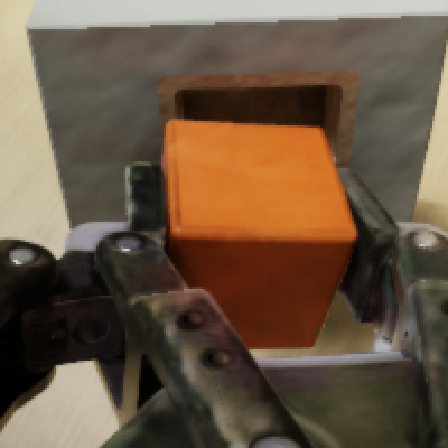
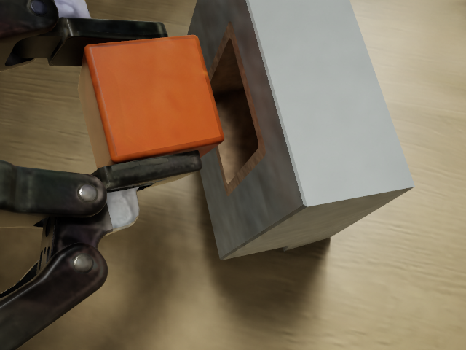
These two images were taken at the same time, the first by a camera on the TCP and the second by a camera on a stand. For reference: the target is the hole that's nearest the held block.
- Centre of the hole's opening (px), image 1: [258, 151]
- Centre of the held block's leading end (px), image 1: [234, 181]
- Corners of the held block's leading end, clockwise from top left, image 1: [166, 115], [324, 123], [292, 237], [152, 232]
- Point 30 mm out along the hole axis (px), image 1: [262, 235]
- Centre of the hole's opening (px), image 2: [228, 116]
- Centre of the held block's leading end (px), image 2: [196, 104]
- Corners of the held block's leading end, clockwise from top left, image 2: [199, 32], [227, 140], [194, 163], [172, 74]
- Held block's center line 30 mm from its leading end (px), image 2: [118, 116]
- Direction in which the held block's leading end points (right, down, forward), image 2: [0.90, -0.20, 0.39]
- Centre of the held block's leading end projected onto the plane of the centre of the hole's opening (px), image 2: [224, 101]
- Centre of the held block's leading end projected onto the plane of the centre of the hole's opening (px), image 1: [234, 152]
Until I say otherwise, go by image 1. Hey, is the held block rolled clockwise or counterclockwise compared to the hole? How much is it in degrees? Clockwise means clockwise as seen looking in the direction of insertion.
Clockwise, 10°
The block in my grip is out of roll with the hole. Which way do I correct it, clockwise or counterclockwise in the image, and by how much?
Counterclockwise, by 10°.
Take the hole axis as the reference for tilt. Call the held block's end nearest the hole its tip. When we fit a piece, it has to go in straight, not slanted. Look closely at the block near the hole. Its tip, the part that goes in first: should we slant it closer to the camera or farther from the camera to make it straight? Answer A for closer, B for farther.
A
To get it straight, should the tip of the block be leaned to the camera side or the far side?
Lean it 3° to the camera side.
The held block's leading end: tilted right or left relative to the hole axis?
Left
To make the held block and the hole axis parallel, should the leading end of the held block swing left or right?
Right
